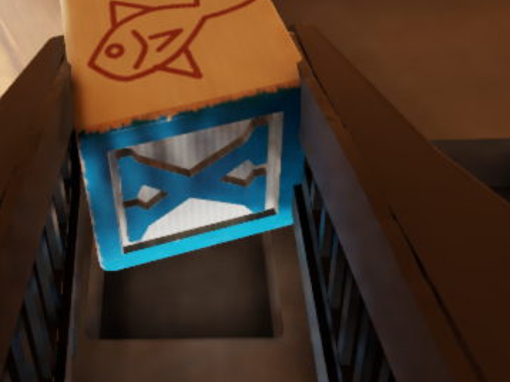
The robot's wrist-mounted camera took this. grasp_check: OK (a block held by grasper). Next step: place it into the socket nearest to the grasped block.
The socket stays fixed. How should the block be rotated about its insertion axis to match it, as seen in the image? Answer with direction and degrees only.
clockwise 13 degrees

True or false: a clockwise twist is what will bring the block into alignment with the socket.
True

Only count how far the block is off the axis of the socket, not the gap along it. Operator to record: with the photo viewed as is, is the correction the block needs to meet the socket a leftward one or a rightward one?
Leftward

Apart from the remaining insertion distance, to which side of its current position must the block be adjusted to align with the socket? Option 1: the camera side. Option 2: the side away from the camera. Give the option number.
1

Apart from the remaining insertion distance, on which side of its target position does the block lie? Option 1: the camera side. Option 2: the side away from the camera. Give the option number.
2

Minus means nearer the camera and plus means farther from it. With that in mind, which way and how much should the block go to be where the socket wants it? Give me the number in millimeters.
-2 mm

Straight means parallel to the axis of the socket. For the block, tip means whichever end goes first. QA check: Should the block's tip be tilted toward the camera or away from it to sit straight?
The tip should be tilted 5° away from the camera.

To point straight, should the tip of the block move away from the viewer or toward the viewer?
away

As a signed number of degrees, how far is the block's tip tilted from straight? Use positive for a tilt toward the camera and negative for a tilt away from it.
+5°
